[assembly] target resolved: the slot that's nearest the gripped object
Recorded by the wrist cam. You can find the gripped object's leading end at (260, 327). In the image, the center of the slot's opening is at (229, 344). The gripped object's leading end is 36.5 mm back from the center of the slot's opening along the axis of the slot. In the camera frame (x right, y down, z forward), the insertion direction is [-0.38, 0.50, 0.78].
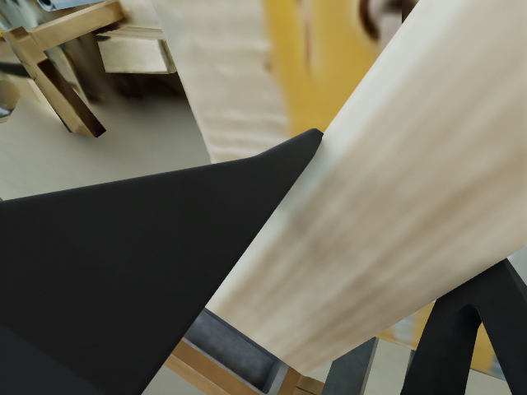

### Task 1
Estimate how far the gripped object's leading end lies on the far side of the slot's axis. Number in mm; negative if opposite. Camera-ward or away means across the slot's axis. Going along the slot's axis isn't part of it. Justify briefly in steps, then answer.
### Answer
Leading end at (260, 327), slot at (229, 344)
Gap along the axis ≈ 36.5 mm
Pushed straight in, it lands at (231, 344)
Its miss has a component of 1.0 px farther from the camera
Scale that way ≈ 2.1 px/mm
Offset = 1.0 / 2.1 = 0.5 mm
=> 0.5

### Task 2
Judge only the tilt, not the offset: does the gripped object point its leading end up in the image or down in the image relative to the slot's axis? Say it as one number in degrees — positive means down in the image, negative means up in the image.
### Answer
6

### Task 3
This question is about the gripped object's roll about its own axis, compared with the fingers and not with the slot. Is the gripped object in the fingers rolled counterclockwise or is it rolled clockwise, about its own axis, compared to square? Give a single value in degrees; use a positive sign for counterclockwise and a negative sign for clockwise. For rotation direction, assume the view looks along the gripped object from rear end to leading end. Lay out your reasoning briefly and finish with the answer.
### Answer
Across its leading end, its midline runs from (209, 291) to (311, 362)
Square in the fingers, that would run from (208, 292) to (311, 361)
So it's rolled about 1° clockwise
=> -1

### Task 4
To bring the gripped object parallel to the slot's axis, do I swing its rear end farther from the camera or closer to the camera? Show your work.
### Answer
Leading end at (260, 327)
50 mm back along its center line: (330, 262)
If it were straight, that would be at (325, 287)
The difference has a component of 19.2 px farther from the camera
At about 2.75 px/mm, that's 19.2 / 2.75 = 7.0 mm
Its rear end leans asin(7.0 / 50) = 8° that way, so its leading end points closer to the camera
=> Closer

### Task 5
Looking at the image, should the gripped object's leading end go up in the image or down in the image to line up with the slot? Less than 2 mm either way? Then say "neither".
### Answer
neither

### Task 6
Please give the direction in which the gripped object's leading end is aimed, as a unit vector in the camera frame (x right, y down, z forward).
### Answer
[-0.42, 0.62, 0.66]

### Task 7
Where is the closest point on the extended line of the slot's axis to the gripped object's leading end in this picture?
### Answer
(258, 326)
